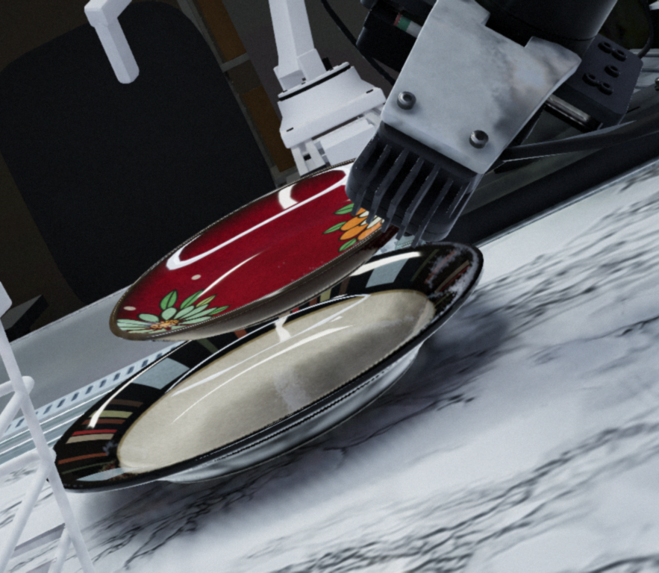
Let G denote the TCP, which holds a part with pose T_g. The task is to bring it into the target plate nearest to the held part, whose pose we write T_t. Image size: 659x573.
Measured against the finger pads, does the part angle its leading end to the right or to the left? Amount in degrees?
Right, 52°
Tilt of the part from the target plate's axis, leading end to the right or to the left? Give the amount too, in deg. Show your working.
Leading end at [290, 273]
20 mm back along its center line: [270, 235]
If it were straight, that would be at [271, 234]
The difference has a component of 1.4 px to the left
At about 2.22 px/mm, that's 1.4 / 2.22 = 0.6 mm
Its top leans asin(0.6 / 20) = 2° that way, so its leading end points to the right
=> Right, 2°
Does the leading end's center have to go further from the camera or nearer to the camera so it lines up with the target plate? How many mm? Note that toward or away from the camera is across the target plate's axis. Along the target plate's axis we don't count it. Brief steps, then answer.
Leading end at [290, 273], target plate at [262, 351]
Gap along the axis ≈ 29.6 mm
Pushed straight in, it lands at [318, 329]
Its miss has a component of 6.2 px nearer to the camera
Scale that way ≈ 0.51 px/mm
Offset = 6.2 / 0.51 = 12.2 mm
=> Further, 12.2 mm
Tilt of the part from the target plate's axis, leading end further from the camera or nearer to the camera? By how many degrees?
Further, 6°
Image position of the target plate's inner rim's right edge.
[464, 249]
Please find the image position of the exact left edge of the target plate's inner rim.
[54, 456]
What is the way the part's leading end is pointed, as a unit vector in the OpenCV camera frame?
[0.43, 0.84, 0.32]
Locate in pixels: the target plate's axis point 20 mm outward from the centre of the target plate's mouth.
[243, 314]
